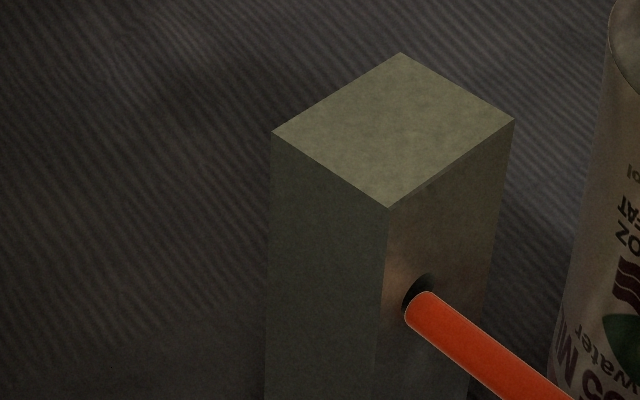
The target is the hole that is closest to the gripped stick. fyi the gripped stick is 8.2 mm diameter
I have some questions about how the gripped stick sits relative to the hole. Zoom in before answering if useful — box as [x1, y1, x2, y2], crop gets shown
[350, 220, 530, 400]
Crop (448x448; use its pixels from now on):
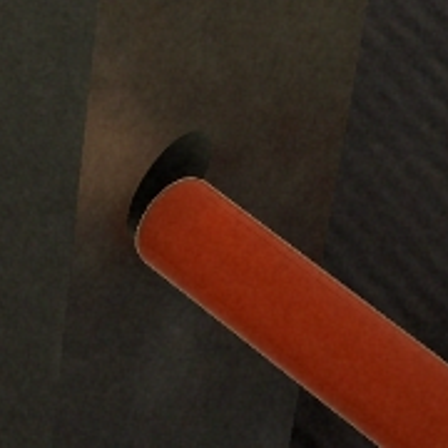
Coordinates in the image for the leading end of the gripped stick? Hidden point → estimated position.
[172, 219]
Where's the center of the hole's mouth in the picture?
[169, 185]
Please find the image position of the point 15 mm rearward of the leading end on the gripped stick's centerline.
[300, 318]
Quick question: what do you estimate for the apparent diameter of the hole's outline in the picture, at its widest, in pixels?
129
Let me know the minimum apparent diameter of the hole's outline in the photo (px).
52
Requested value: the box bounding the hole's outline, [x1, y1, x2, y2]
[127, 129, 212, 240]
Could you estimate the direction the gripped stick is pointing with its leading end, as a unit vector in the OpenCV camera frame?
[-0.62, -0.46, 0.63]
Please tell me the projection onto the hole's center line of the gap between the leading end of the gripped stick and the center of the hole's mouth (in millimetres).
1.9
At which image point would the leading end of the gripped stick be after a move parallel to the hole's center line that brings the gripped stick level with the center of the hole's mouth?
[154, 207]
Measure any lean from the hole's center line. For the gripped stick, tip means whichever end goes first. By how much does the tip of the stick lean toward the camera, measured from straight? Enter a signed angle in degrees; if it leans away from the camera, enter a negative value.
-10°
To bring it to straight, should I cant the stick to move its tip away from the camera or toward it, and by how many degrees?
Tip toward the camera, 10°
